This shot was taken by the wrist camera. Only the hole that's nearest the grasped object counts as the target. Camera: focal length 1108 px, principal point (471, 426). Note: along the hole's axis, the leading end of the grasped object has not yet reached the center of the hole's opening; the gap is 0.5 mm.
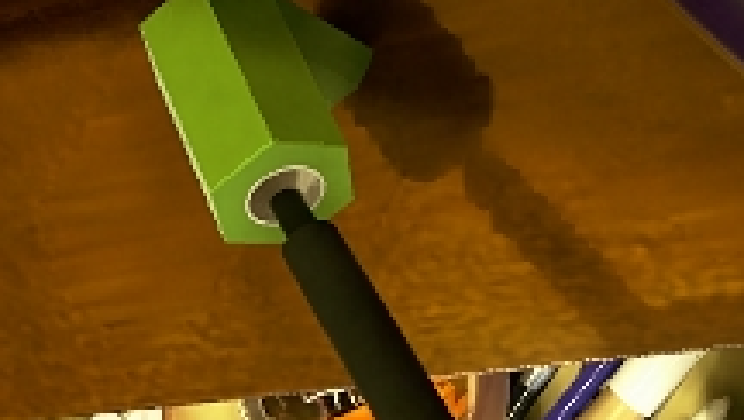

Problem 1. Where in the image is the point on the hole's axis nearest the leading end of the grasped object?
(286, 198)
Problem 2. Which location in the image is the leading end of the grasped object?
(284, 199)
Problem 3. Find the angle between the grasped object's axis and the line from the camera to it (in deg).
52.3
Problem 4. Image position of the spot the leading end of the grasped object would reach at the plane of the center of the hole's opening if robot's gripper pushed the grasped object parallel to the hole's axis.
(283, 197)
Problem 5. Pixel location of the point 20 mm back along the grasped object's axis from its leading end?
(335, 285)
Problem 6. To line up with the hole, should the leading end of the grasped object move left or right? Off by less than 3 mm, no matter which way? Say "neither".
neither
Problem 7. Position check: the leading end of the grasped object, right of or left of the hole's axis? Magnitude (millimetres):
0.4 mm left
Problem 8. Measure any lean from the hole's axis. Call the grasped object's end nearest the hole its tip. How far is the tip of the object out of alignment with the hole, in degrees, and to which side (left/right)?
4.9 degrees, left
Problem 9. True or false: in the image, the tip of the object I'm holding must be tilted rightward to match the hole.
True
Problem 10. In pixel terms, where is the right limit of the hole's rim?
(320, 181)
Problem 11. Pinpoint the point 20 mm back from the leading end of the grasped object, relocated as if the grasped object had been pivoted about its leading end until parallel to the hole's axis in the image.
(325, 289)
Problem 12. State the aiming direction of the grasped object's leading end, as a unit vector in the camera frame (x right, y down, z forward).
[-0.48, -0.78, 0.39]
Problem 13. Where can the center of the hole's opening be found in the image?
(285, 196)
